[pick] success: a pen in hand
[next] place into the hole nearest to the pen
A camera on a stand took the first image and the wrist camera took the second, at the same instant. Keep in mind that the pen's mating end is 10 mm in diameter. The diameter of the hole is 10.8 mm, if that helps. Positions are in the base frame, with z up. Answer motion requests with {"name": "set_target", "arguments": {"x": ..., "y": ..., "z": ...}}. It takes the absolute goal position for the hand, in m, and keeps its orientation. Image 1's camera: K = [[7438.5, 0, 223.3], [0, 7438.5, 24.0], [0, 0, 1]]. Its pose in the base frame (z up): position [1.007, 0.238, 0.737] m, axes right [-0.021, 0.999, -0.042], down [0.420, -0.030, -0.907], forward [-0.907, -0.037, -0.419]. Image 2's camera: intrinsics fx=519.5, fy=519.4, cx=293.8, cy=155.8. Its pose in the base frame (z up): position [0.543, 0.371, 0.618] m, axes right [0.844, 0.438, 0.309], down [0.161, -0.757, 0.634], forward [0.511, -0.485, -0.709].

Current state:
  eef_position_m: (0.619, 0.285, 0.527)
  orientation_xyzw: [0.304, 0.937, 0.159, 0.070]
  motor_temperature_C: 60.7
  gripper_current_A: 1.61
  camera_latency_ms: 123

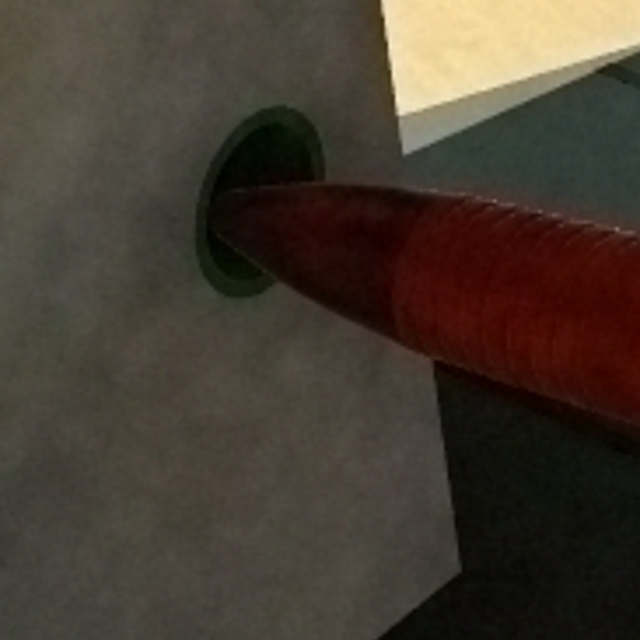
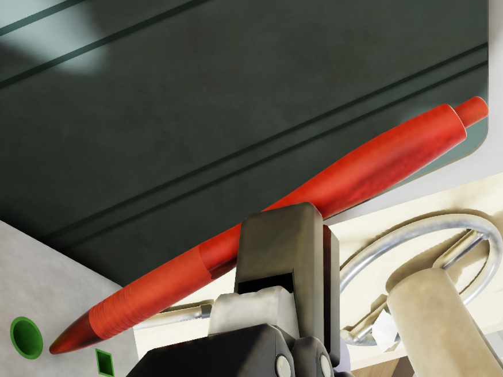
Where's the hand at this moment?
(0.619, 0.285, 0.527)

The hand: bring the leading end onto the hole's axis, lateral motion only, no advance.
{"name": "set_target", "arguments": {"x": 0.614, "y": 0.290, "z": 0.524}}
